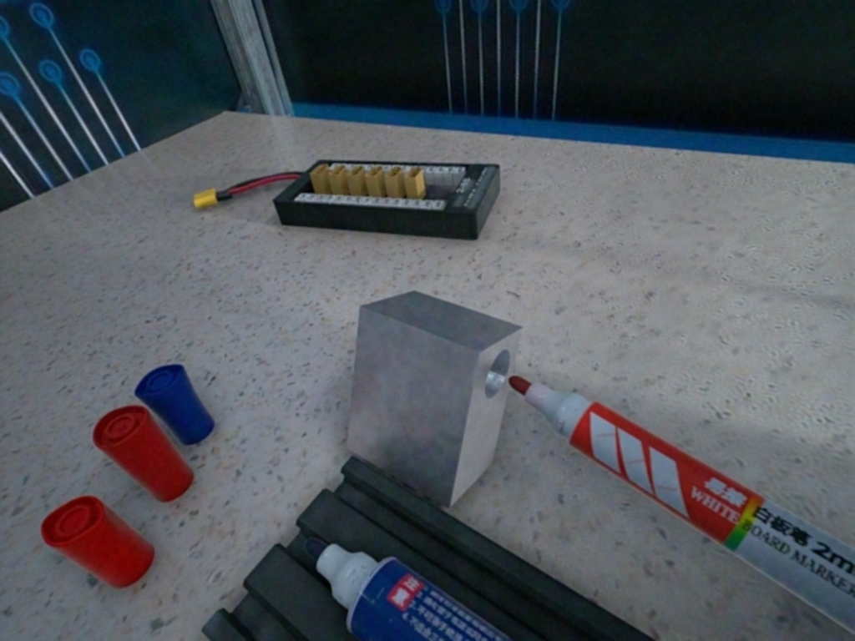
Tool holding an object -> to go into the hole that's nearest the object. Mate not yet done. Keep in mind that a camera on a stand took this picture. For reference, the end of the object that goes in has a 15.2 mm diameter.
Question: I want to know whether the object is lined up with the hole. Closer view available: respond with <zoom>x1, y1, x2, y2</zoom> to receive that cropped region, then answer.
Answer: <zoom>400, 270, 680, 550</zoom>
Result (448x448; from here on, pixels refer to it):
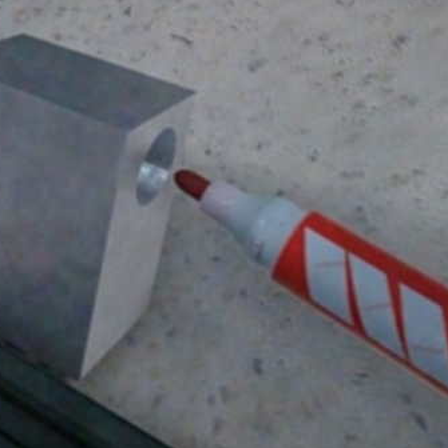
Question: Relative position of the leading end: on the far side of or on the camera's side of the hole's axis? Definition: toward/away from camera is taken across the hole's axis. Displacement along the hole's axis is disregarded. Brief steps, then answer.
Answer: Leading end at (175, 173), hole at (156, 167)
Gap along the axis ≈ 1.4 mm
Pushed straight in, it lands at (168, 170)
Its miss has a component of 12.6 px away from the camera
Scale that way ≈ 1.63 px/mm
Offset = 12.6 / 1.63 = 7.7 mm
Final answer: far side
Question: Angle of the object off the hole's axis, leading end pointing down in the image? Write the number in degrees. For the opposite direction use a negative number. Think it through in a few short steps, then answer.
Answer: Leading end at (175, 173)
50 mm back along its center line: (423, 326)
If it were straight, that would be at (445, 281)
The difference has a component of 48.8 px down in the image
At about 6.05 px/mm, that's 48.8 / 6.05 = 8.1 mm
Its rear end leans asin(8.1 / 50) = 9° that way, so its leading end points up in the image
Final answer: -9
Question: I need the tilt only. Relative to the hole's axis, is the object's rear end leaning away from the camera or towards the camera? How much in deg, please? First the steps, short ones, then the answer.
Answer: If it were straight, the object would be seen about 73° from end-on
It's seen about 69° from end-on
Its rear end leans 73 - 69 = 4° towards the camera, so its leading end points away from the camera
Final answer: towards, 4°
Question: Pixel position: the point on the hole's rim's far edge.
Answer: (169, 171)
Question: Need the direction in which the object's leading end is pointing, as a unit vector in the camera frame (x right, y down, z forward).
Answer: [-0.72, -0.43, 0.55]
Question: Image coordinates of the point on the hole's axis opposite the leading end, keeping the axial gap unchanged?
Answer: (163, 169)
